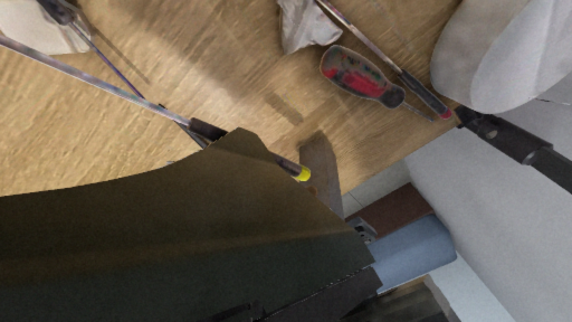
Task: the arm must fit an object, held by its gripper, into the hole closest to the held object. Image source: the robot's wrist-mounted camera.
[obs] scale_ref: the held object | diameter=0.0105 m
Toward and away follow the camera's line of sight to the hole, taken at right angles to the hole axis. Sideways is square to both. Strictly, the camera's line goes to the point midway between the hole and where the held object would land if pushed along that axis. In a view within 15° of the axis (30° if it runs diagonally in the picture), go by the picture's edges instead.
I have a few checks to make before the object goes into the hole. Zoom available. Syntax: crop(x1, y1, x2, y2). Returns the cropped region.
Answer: crop(240, 120, 360, 240)
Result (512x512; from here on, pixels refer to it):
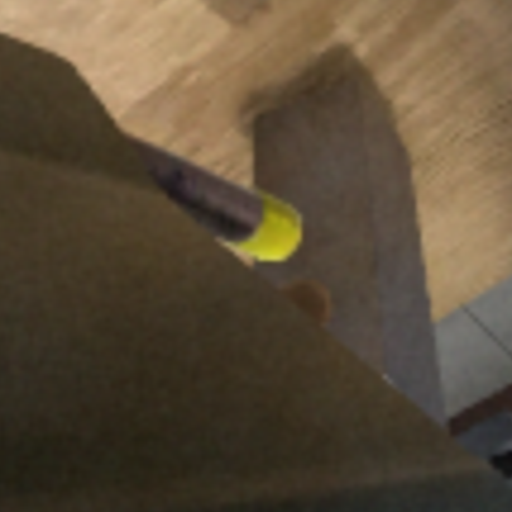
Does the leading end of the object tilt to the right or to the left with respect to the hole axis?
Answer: Right
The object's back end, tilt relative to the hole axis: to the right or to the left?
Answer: Left
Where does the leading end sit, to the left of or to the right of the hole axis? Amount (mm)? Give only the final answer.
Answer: 8.0 mm right
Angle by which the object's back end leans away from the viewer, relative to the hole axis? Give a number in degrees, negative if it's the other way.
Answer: -2
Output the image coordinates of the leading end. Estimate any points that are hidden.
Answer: (282, 234)
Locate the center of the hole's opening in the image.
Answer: (297, 312)
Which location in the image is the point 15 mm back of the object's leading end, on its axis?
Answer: (224, 209)
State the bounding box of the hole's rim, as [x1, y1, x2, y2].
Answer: [269, 284, 325, 341]
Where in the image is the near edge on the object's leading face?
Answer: (299, 250)
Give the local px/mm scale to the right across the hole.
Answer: 5.4
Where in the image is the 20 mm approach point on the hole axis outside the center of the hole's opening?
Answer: (243, 261)
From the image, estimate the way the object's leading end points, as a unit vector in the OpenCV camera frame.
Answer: [0.68, 0.32, 0.66]
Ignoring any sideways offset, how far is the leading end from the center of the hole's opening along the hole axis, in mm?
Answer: 18.0 mm
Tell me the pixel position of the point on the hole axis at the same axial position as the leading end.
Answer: (249, 266)
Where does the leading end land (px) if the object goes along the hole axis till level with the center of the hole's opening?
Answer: (328, 282)
